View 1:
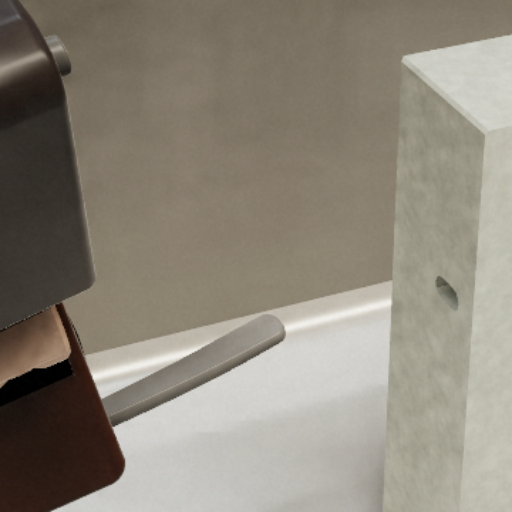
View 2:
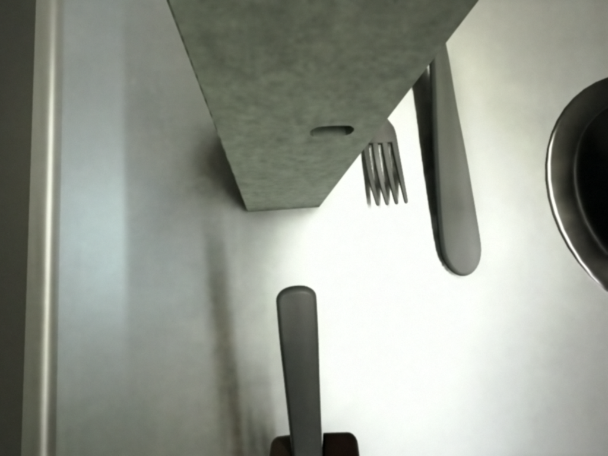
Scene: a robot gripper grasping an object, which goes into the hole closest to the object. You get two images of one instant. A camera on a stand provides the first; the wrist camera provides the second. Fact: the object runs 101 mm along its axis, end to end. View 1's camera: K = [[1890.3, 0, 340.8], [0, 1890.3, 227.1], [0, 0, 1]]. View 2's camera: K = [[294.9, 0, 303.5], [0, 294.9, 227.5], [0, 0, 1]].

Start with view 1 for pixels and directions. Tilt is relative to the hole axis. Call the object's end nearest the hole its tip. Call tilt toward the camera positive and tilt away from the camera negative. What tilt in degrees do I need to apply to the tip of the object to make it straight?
-10.6°
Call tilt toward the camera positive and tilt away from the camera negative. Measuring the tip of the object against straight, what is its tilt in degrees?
+10.6°
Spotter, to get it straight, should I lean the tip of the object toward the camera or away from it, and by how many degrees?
Away from the camera, 10.6°
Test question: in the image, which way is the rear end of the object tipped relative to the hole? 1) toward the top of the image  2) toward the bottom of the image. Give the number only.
2
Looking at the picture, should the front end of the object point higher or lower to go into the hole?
lower
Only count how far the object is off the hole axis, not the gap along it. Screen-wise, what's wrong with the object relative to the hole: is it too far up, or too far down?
It's too far up on the screen.
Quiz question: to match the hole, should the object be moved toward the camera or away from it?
Toward it
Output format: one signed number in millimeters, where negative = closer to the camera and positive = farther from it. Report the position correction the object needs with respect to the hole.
-9.2
